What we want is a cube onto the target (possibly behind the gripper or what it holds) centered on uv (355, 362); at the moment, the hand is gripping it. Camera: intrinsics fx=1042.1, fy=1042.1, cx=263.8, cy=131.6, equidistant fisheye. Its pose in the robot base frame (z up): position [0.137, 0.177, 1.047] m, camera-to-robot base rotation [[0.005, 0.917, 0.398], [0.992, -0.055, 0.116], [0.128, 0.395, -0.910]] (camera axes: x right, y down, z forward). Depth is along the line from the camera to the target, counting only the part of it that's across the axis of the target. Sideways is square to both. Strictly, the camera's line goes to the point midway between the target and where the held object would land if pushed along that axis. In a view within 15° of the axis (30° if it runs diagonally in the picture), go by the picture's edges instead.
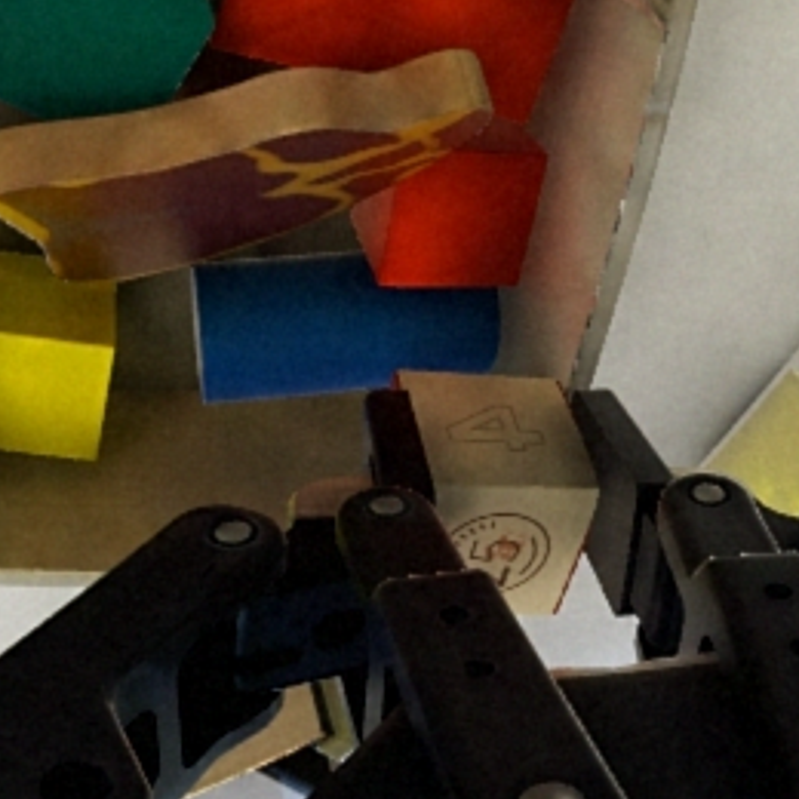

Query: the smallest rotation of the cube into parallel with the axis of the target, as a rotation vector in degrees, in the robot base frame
[-7, 2, 0]

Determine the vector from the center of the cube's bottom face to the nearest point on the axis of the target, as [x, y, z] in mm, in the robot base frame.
[3.6, -12.4, 0.0]

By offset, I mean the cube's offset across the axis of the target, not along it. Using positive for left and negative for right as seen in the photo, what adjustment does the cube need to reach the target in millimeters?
+12.9 mm

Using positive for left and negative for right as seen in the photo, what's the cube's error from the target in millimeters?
-12.9 mm

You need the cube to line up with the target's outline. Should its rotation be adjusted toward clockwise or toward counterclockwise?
It should be adjusted toward counterclockwise.

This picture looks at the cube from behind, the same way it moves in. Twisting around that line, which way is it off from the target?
Clockwise.

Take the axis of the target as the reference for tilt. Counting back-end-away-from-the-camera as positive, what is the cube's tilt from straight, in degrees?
-5 degrees

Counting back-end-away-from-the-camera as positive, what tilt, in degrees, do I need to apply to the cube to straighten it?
5 degrees

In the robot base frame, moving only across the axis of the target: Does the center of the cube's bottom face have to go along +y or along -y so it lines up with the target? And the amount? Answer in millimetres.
-y, 12.4 mm

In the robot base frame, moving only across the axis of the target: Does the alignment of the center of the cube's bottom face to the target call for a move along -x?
no

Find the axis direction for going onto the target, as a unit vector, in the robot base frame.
[0.00, 0.00, -1.00]

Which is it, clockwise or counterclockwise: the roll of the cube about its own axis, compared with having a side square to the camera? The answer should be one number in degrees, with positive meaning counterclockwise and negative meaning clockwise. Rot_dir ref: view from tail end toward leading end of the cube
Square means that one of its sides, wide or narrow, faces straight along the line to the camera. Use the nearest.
-24

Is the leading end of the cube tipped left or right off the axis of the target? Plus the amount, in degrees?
right, 6°

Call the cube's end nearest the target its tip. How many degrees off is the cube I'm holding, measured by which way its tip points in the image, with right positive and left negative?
6°

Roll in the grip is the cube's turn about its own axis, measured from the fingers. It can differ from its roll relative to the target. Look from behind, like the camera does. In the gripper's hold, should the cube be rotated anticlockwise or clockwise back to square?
It should be rotated anticlockwise by 7 degrees.

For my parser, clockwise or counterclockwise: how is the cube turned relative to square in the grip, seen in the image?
clockwise

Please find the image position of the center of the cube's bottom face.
[460, 439]

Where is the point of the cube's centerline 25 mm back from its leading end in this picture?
[484, 535]

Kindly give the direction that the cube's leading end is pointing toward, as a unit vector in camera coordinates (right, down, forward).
[0.00, -0.36, 0.93]

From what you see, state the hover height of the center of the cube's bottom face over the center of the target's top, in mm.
30.6 mm

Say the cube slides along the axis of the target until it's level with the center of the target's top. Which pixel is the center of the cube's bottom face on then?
[417, 342]

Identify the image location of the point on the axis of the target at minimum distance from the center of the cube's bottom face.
[390, 463]
